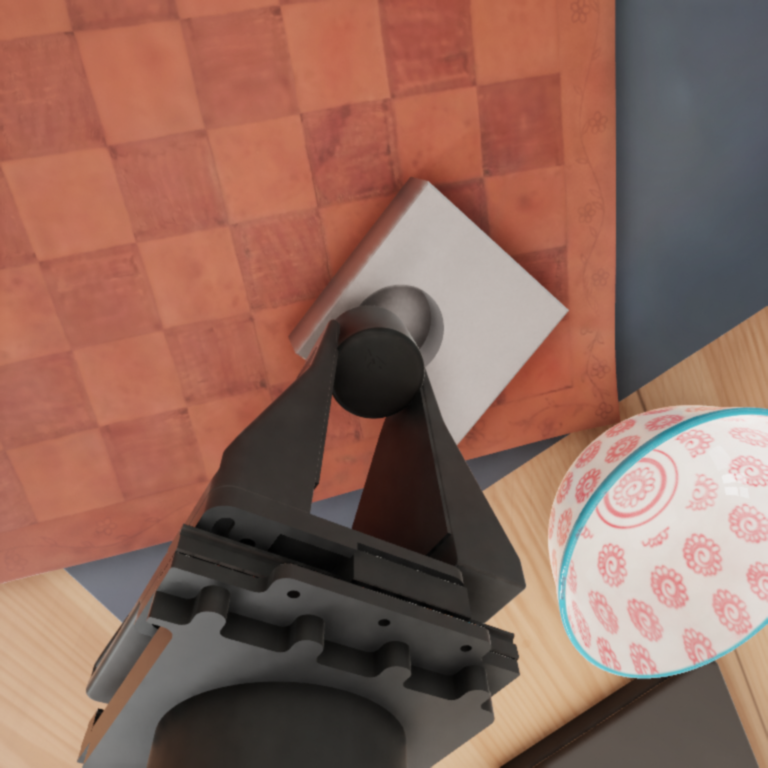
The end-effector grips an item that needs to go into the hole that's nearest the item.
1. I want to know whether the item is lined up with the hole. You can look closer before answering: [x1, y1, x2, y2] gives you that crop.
[220, 190, 510, 480]
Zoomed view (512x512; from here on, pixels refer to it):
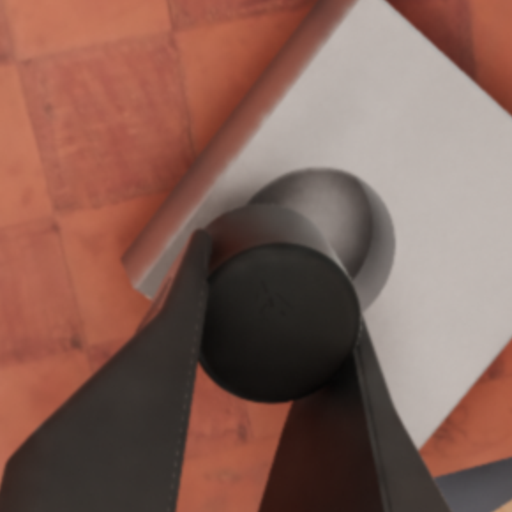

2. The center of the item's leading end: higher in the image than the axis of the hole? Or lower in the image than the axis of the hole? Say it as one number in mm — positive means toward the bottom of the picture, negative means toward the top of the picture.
2.4

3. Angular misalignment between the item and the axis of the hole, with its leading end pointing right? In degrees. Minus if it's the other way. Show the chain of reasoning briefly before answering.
Leading end at (259, 278)
20 mm back along its center line: (274, 319)
If it were straight, that would be at (287, 314)
The difference has a component of 13.1 px left
At about 5.73 px/mm, that's 13.1 / 5.73 = 2.3 mm
Its back end leans asin(2.3 / 20) = 7° that way, so its leading end points right
Answer: 7

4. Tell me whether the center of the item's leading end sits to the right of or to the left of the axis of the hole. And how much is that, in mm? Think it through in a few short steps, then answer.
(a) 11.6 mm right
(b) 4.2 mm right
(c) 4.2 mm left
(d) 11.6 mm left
Leading end at (259, 278), hole at (312, 253)
Gap along the axis ≈ 4.5 mm
Pushed straight in, it lands at (253, 270)
Its miss has a component of 59.6 px left
Scale that way ≈ 5.12 px/mm
Offset = 59.6 / 5.12 = 11.6 mm
Answer: d

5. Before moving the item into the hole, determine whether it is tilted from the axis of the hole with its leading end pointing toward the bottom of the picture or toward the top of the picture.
up
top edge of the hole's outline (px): (313, 167)
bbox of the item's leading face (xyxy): [181, 203, 335, 348]
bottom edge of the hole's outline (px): (312, 335)
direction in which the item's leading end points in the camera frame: [-0.15, -0.40, 0.90]
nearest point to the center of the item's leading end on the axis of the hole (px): (319, 260)
